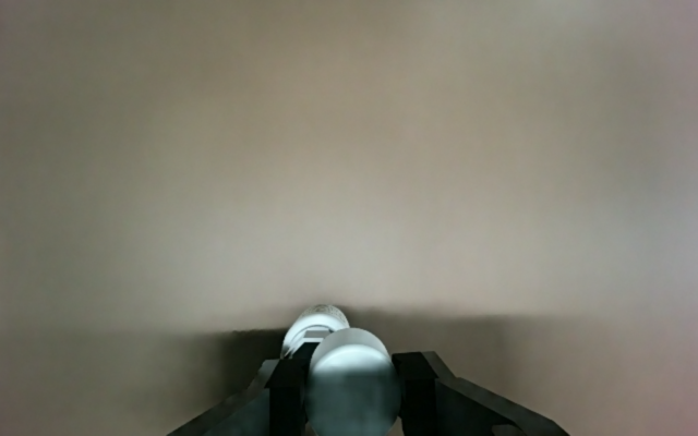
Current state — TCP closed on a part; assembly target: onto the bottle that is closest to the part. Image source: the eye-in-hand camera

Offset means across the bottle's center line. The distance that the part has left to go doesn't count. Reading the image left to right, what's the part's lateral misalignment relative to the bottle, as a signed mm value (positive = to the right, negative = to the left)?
+13.4 mm
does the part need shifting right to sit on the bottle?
no
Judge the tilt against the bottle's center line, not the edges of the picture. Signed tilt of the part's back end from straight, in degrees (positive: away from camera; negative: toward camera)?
+8.5°
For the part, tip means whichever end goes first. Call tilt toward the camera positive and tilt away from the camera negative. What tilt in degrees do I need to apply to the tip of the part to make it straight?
-8.5°
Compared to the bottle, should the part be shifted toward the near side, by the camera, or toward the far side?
Toward the far side, 1.6 mm.
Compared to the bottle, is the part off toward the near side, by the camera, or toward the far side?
Toward the near side, 1.6 mm.
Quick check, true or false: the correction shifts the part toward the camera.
False
